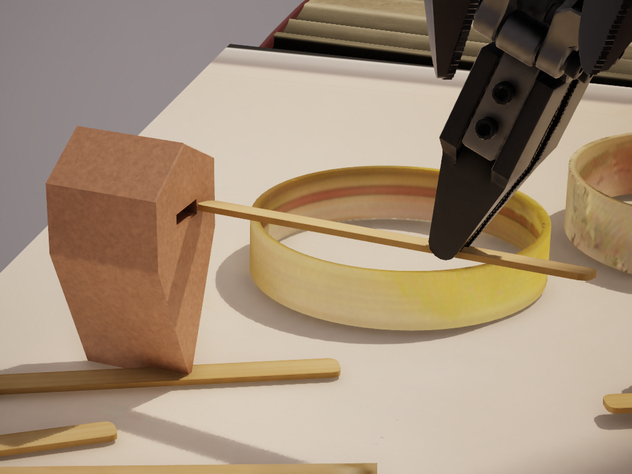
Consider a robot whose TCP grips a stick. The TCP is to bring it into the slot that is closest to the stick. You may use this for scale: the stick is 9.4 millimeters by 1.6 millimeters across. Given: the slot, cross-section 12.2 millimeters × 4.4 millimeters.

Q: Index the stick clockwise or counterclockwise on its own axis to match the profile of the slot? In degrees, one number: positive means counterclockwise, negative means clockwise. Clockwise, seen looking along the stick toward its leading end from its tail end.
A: 13
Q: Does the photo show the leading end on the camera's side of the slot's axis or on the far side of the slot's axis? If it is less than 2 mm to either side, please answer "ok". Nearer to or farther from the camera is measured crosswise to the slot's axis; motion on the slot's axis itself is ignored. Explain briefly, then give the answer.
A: Leading end at [203, 204], slot at [186, 214]
Gap along the axis ≈ 0.8 mm
Pushed straight in, it lands at [200, 204]
Its miss has a component of 11.7 px away from the camera
Scale that way ≈ 1.53 px/mm
Offset = 11.7 / 1.53 = 7.6 mm
Answer: Far side
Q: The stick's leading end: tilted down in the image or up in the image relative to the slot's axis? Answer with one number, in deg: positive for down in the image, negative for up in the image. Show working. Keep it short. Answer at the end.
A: Leading end at [203, 204]
50 mm back along its center line: [366, 234]
If it were straight, that would be at [374, 234]
The difference has a component of 1.6 px down in the image
At about 3.82 px/mm, that's 1.6 / 3.82 = 0.4 mm
Its tail end leans asin(0.4 / 50) = 0° that way
Answer: 0
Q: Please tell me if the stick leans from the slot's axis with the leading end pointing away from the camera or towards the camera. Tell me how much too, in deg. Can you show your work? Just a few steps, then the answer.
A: If it were straight, the stick would be seen about 66° from end-on
It's seen about 59° from end-on
Its tail end leans 66 - 59 = 7° towards the camera, so its leading end points away from the camera
Answer: Away, 7°
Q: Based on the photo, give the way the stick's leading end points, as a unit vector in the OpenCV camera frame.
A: [-0.88, -0.16, 0.46]
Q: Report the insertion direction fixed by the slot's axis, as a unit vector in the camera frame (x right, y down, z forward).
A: [-0.92, -0.16, 0.35]
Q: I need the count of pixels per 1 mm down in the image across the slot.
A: 3.7
